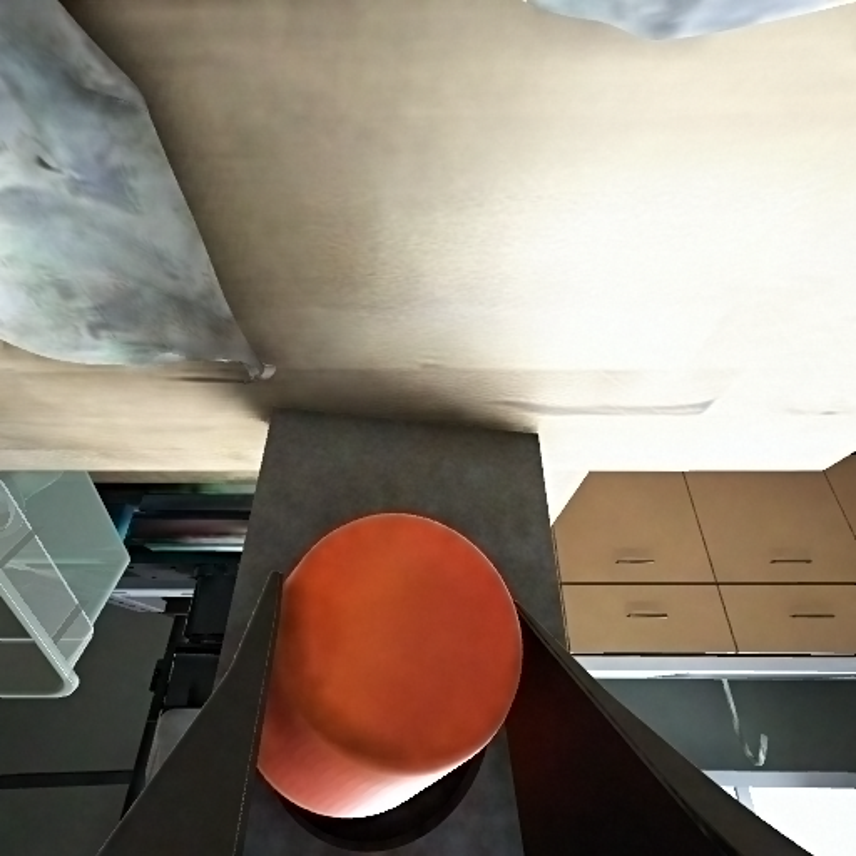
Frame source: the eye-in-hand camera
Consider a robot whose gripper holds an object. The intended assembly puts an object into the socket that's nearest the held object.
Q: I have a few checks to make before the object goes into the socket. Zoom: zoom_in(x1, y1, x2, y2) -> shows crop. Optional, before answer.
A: zoom_in(110, 366, 600, 856)
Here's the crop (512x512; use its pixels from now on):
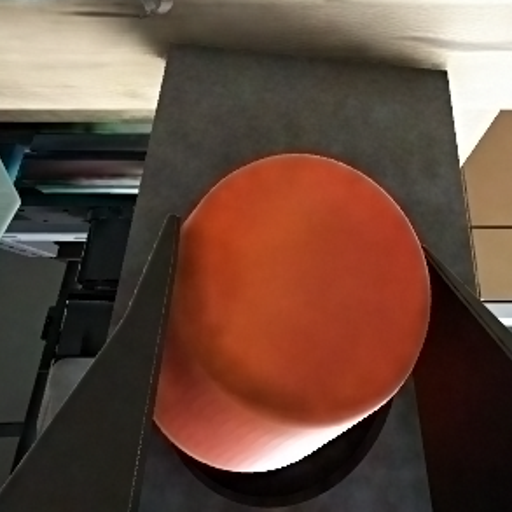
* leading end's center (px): [259, 316]
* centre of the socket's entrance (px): [282, 347]
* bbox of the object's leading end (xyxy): [130, 205, 369, 472]
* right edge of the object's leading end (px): [370, 322]
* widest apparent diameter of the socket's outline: 285 px
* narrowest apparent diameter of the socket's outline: 240 px
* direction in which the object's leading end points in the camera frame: [-0.33, 0.66, 0.67]
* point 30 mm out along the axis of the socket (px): [293, 347]
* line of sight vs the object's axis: 20°

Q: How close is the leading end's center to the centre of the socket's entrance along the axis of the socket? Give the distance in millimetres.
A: Can't tell exactly from nearly end-on: about 0 to 15 mm. A look from the side would settle it.
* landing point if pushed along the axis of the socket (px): [258, 318]

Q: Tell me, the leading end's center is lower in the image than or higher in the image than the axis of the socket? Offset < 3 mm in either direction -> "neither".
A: higher

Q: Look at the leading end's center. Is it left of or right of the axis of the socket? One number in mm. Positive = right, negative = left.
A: -8.6

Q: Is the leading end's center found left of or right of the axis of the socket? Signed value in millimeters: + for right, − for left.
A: -8.6

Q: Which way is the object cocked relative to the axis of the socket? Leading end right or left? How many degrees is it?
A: 9° left

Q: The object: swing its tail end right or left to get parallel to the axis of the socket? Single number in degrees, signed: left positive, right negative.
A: 9

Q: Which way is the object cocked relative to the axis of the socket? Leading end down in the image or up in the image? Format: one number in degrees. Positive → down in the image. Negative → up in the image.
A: 13
